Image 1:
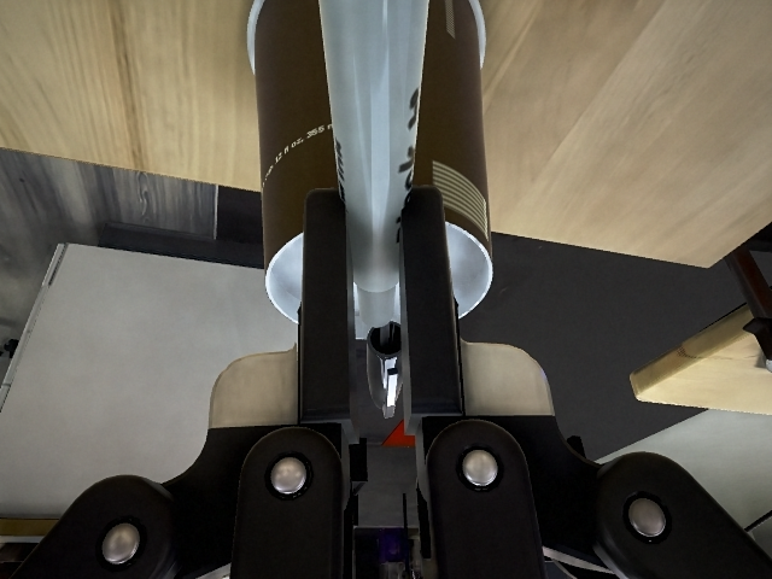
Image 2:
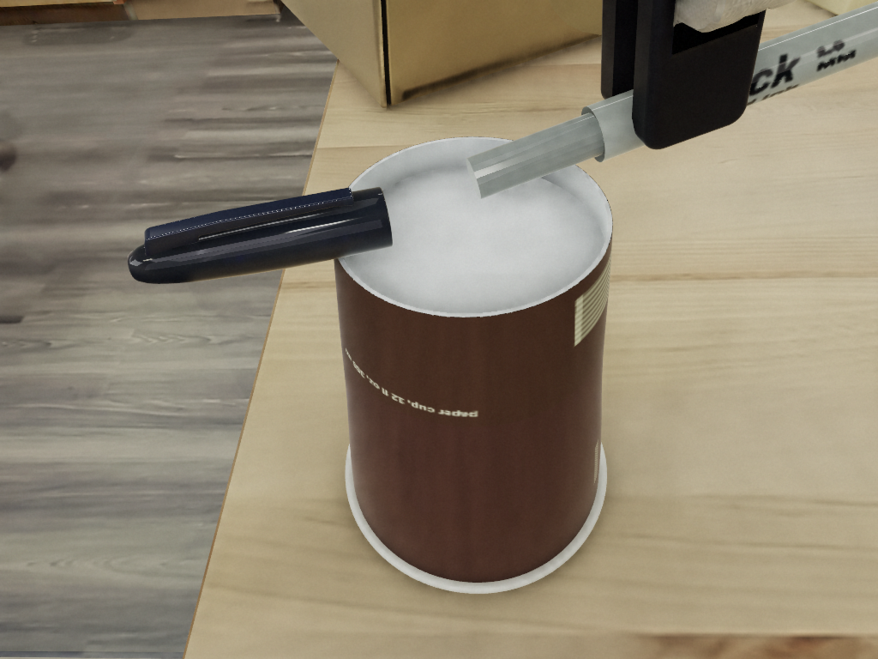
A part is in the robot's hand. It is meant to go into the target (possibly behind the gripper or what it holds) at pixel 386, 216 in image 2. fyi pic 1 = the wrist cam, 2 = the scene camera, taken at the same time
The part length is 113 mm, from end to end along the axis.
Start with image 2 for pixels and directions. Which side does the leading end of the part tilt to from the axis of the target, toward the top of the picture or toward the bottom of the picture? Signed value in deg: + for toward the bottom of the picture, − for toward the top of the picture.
9
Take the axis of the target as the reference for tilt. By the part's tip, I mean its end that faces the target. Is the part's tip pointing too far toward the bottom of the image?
Yes
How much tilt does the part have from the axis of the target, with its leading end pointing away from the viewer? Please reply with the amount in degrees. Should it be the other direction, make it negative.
5
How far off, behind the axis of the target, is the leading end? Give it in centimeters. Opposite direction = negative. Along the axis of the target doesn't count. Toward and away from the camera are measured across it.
0.15
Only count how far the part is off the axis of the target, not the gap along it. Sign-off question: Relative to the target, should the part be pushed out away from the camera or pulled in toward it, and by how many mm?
In toward the camera, 1.5 mm
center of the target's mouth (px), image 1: (388, 338)
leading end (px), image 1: (376, 311)
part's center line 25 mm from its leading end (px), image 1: (376, 269)
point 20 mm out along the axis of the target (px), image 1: (390, 302)
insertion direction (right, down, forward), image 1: [-0.03, 0.55, 0.83]
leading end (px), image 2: (473, 179)
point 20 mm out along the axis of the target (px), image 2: (480, 198)
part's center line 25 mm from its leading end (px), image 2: (585, 137)
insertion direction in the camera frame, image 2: [-0.97, 0.22, -0.12]
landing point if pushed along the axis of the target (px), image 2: (381, 196)
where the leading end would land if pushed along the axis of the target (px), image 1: (375, 346)
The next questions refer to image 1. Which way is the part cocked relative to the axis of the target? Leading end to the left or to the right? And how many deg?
0°
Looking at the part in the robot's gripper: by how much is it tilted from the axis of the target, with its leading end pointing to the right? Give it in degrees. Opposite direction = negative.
0
